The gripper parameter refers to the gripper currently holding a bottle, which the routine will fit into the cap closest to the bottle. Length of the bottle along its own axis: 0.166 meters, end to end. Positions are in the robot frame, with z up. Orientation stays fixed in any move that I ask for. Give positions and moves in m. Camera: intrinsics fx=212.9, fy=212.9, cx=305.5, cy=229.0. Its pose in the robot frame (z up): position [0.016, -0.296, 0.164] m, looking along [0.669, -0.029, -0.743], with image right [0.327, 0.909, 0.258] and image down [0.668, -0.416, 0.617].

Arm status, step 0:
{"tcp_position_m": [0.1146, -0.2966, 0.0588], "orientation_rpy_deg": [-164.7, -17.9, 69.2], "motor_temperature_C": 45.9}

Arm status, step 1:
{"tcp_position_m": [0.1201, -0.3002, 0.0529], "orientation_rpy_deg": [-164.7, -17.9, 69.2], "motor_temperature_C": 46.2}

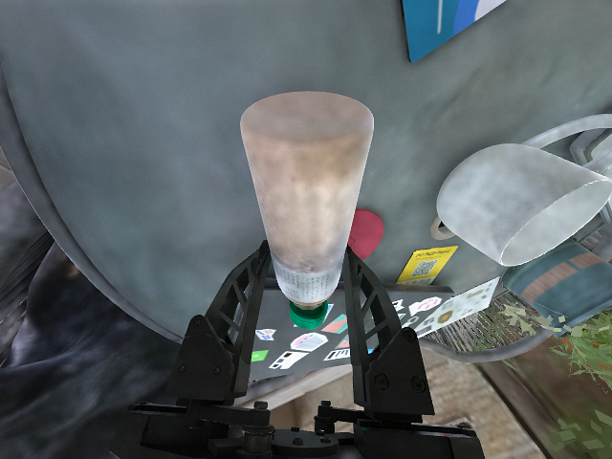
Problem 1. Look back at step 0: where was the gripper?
[0.1146, -0.2966, 0.0588]
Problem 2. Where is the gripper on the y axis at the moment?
-0.3002
